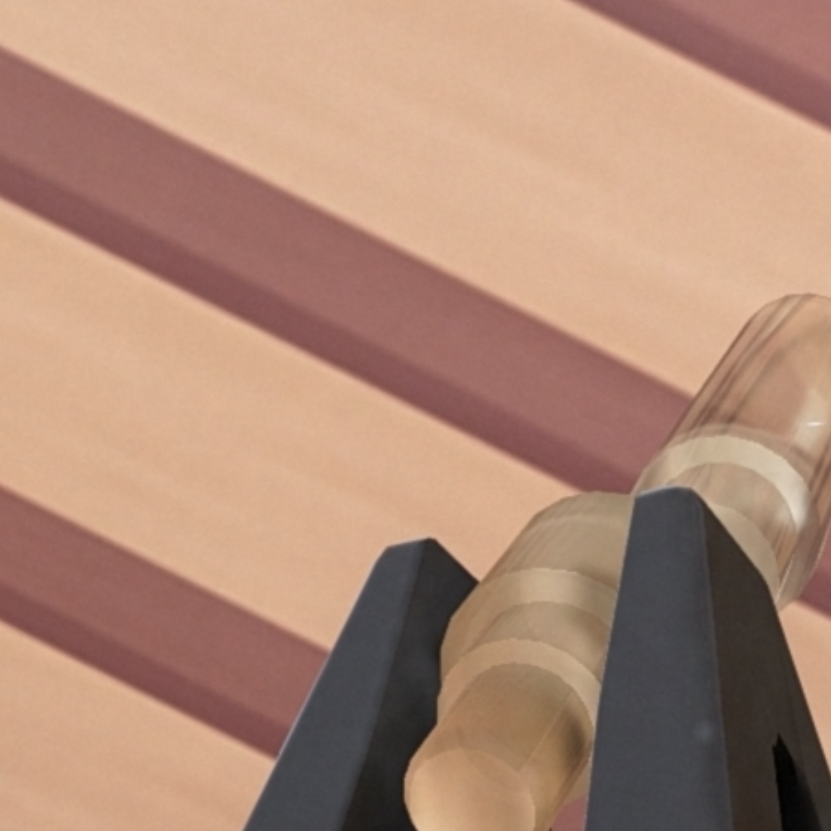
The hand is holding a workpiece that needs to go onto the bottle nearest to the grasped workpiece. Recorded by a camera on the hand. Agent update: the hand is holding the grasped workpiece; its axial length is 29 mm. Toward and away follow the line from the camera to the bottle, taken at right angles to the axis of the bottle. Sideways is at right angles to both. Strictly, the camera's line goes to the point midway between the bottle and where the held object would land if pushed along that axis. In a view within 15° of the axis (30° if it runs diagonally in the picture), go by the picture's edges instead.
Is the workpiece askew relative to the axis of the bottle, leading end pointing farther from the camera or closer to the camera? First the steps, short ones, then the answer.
If it were straight, the workpiece would be seen about 21° from end-on
It's seen about 27° from end-on
Its rear end leans 27 - 21 = 6° farther from the camera, so its leading end points closer to the camera
Final answer: closer

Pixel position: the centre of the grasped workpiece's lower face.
(610, 595)

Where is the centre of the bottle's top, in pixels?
(699, 578)

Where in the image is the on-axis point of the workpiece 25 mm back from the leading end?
(493, 773)

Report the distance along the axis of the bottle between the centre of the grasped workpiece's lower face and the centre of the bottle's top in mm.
6.4 mm

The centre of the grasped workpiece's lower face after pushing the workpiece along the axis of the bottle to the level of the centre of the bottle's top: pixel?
(629, 566)

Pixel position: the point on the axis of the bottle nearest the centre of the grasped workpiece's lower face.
(684, 607)
